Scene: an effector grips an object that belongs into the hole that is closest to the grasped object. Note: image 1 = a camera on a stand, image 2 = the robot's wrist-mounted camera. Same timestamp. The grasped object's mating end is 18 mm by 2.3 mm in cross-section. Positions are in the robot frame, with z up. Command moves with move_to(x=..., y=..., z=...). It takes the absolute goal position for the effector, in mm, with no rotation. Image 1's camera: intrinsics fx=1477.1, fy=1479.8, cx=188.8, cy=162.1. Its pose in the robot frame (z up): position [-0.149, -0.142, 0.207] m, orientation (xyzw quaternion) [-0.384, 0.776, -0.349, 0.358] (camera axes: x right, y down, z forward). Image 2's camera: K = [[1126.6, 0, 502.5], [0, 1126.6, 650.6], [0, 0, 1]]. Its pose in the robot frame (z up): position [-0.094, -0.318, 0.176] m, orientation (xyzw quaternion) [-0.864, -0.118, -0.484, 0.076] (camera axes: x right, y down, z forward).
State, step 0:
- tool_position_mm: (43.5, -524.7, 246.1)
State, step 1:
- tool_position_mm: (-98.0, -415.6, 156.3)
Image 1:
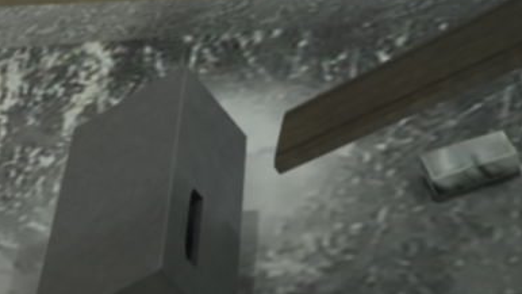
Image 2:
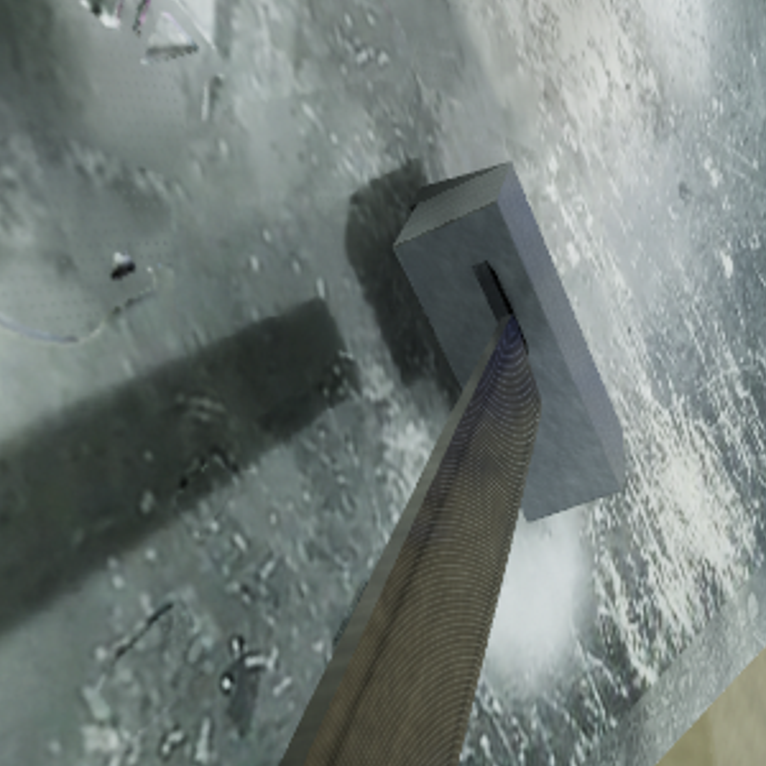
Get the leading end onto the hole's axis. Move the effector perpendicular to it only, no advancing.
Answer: move_to(x=-101.4, y=-415.2, z=151.6)

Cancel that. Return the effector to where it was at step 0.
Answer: move_to(x=43.5, y=-524.7, z=246.1)

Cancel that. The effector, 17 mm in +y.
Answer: move_to(x=-98.0, y=-398.6, z=156.3)
